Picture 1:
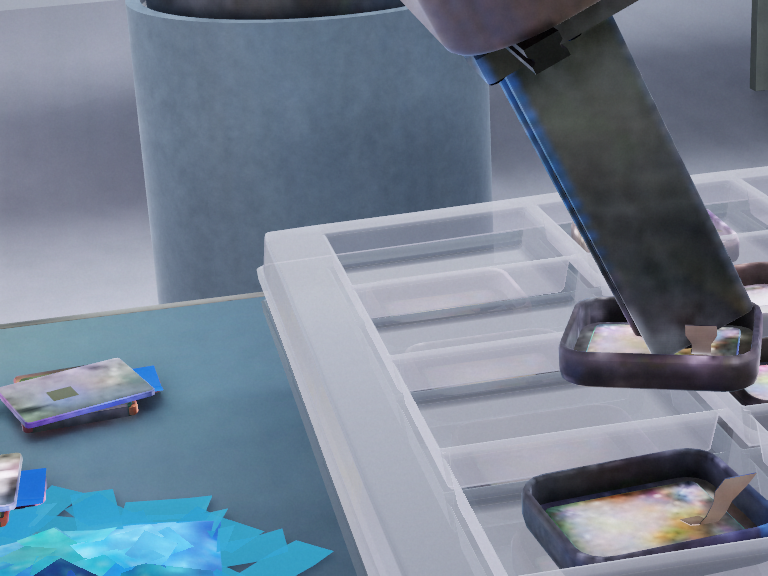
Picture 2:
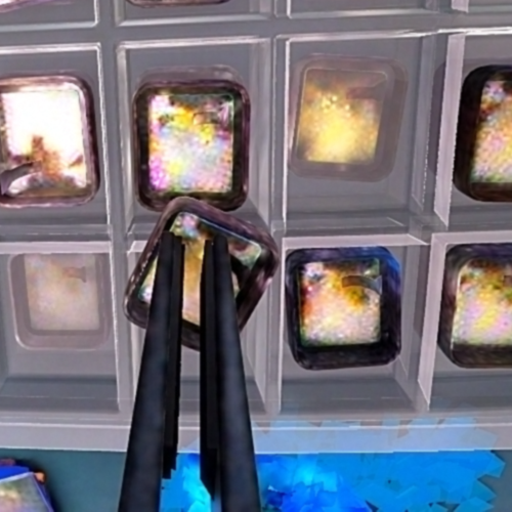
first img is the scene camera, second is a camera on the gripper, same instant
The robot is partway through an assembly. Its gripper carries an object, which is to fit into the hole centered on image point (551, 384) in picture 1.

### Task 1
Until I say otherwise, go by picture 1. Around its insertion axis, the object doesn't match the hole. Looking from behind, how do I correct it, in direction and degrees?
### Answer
Counter-clockwise by 26°

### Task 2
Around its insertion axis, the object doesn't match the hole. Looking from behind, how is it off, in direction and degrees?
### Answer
Clockwise by 26°

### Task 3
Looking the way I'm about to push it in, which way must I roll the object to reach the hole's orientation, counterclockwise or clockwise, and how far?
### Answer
Counterclockwise, 26°.

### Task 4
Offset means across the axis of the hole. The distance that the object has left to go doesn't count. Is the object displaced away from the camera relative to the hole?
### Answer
Yes

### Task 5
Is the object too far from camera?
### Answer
Yes

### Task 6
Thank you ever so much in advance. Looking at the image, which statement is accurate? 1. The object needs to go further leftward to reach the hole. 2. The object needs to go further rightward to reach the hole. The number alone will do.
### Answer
1

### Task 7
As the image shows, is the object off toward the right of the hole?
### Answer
Yes

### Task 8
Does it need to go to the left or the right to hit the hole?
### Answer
left
